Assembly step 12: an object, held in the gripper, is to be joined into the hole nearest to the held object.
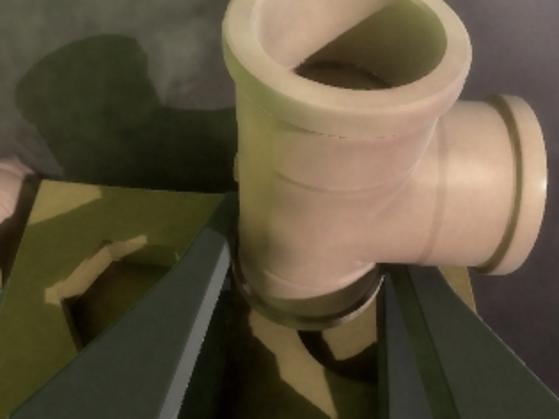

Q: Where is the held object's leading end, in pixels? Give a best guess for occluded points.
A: [307, 262]
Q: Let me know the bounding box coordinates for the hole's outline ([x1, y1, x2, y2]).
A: [293, 244, 446, 382]
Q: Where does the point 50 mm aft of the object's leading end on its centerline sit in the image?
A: [334, 114]
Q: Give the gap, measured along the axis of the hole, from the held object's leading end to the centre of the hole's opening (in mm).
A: 16.5 mm
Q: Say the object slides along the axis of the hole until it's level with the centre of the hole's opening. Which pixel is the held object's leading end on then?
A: [302, 291]
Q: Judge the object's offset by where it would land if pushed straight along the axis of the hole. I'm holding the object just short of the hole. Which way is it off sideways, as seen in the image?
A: Left.
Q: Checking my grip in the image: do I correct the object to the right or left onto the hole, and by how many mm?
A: Right, 18.5 mm
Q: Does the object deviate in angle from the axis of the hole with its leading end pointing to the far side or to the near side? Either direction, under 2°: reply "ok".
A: ok
